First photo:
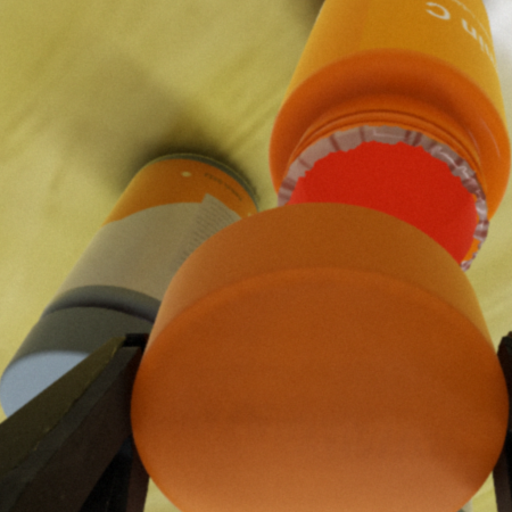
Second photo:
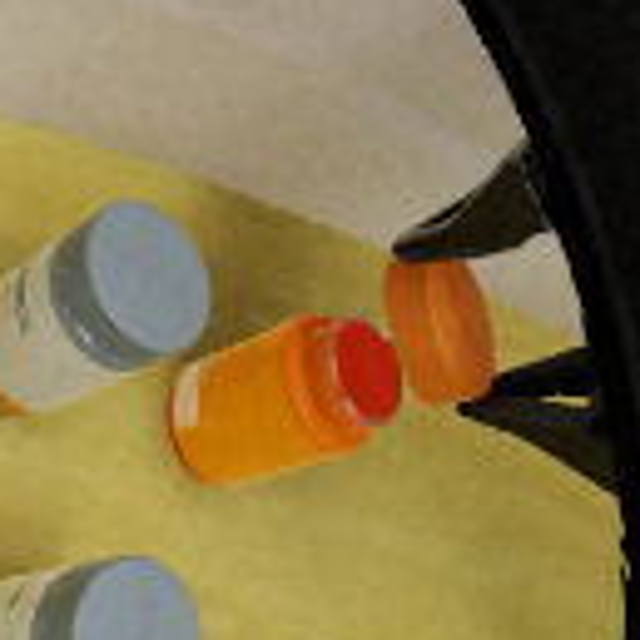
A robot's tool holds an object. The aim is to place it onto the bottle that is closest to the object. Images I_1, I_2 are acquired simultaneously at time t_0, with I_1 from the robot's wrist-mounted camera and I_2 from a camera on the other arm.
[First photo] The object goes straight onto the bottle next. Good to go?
Not yet. Swing the object's back end 7.0 degrees left and 10.2 degrees away from the camera, pivoting on its leading end. Move the object 7 mm right and 2 mm toward the camera. Then guide it straight on.
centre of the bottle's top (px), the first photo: x=380, y=222
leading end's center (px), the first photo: x=320, y=348
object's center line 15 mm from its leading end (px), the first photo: x=320, y=416
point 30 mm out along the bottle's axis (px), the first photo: x=367, y=335
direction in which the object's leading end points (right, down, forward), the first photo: [-0.02, -0.44, 0.90]
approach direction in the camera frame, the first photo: [0.13, -0.58, 0.80]
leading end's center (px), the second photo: x=419, y=330
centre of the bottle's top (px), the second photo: x=368, y=369
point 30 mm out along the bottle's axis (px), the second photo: x=427, y=348
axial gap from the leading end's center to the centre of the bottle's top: 32 mm
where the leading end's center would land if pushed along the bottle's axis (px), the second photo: x=356, y=354
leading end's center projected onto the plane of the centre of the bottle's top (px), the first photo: x=343, y=226
